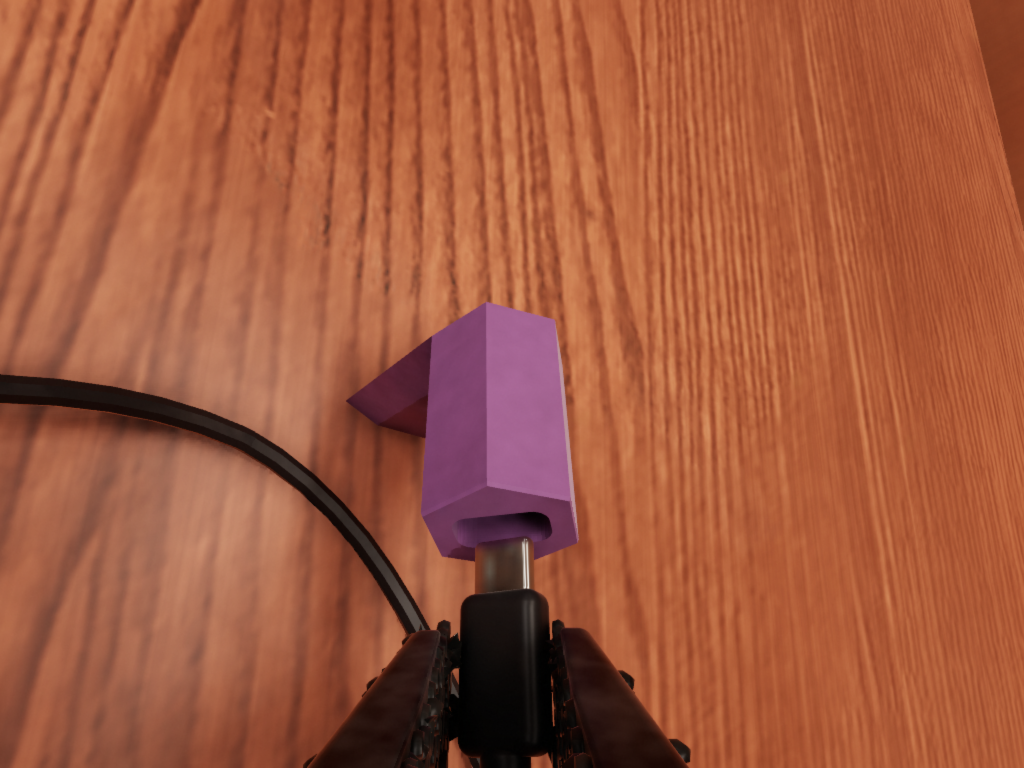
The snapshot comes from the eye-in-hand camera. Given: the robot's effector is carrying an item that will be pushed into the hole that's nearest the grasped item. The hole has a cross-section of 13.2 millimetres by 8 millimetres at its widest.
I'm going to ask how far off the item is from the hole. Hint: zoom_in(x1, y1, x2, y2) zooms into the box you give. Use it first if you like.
zoom_in(270, 338, 700, 768)
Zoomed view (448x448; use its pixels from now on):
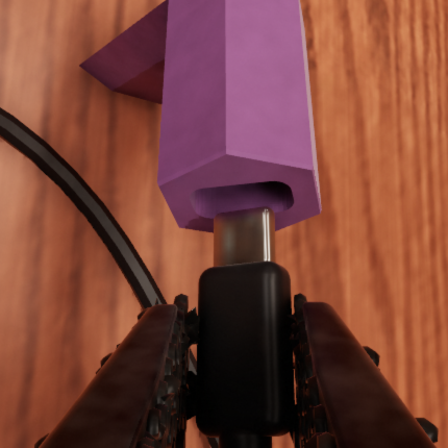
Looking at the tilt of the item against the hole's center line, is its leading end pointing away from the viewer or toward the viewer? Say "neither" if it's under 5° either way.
Toward
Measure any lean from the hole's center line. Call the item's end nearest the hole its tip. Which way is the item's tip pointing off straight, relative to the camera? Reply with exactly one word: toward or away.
toward
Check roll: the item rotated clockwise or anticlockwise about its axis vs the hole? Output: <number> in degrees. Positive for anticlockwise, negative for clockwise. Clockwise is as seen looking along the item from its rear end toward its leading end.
16.2
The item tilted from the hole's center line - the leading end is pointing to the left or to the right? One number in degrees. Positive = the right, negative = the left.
0.7
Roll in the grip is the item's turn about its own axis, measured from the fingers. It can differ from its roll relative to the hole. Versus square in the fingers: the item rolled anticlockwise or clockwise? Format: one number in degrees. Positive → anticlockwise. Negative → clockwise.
24.9
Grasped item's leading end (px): (243, 210)
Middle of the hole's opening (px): (242, 200)
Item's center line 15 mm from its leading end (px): (244, 333)
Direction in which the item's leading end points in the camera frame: [-0.01, -0.88, 0.47]
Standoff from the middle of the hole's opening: 1.4 mm
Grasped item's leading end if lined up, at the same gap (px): (242, 210)
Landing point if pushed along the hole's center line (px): (243, 200)
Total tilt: 12.8°
